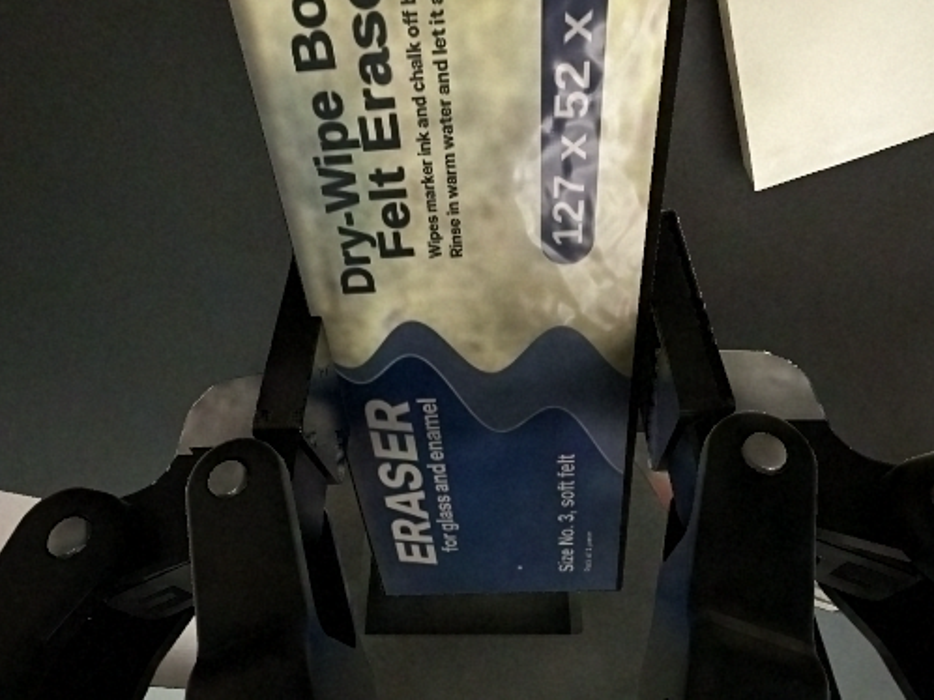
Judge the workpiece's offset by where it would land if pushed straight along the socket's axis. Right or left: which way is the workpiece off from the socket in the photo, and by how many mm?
Right, 6.8 mm
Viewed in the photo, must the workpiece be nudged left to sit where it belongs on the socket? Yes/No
Yes
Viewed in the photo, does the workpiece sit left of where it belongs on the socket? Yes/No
No
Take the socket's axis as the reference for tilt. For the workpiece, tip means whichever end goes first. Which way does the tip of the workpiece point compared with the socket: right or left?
Right
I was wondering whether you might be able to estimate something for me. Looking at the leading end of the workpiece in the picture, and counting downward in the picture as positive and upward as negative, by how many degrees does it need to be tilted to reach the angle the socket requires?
-22°
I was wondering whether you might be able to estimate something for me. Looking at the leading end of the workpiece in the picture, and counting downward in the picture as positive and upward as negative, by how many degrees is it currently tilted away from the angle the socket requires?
+22°
